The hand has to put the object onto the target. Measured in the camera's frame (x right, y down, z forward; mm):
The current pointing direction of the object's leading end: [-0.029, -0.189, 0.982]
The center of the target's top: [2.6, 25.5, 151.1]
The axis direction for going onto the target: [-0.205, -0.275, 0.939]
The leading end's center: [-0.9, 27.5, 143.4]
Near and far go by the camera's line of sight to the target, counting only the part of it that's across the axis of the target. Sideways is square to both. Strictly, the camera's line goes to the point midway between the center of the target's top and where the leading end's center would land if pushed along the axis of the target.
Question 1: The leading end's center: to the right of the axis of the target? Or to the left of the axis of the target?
left
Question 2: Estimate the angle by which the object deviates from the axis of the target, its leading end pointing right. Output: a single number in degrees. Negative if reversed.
7
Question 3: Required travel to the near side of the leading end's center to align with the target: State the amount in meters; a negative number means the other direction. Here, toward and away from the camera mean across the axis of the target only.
-0.0021
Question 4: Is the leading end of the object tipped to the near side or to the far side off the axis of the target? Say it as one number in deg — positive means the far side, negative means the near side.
9
